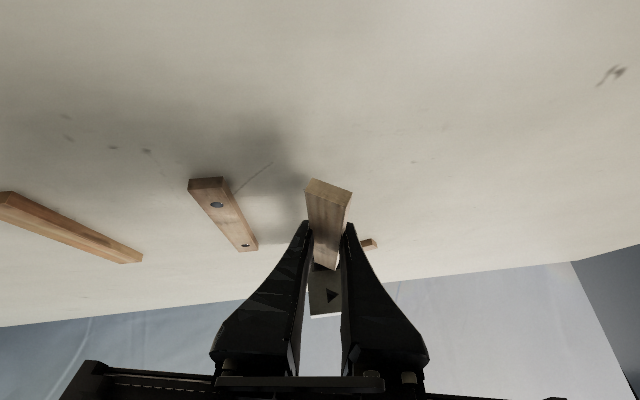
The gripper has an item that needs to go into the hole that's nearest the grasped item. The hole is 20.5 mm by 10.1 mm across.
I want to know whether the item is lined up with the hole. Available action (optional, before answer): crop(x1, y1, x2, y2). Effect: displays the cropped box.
crop(280, 210, 380, 310)
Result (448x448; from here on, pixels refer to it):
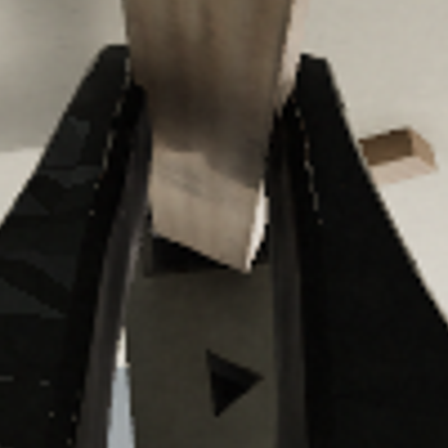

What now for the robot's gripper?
Turn the item 31 degrees counterclockwise, as seen from its back end. Then guide it straight in.

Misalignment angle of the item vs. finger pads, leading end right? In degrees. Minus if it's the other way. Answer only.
0

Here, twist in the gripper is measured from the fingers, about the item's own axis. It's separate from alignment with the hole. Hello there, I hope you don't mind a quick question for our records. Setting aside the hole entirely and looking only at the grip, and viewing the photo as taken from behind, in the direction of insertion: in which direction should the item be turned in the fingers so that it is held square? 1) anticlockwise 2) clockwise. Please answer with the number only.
1
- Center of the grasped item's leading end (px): x=207, y=233
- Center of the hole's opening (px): x=209, y=234
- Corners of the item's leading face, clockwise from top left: x=170, y=194, x=262, y=235, x=246, y=274, x=152, y=231
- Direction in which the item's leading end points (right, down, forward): [0.01, 0.47, 0.88]
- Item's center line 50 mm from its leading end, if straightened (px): x=217, y=139
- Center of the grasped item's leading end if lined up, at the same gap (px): x=209, y=233
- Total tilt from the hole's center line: 1 degree
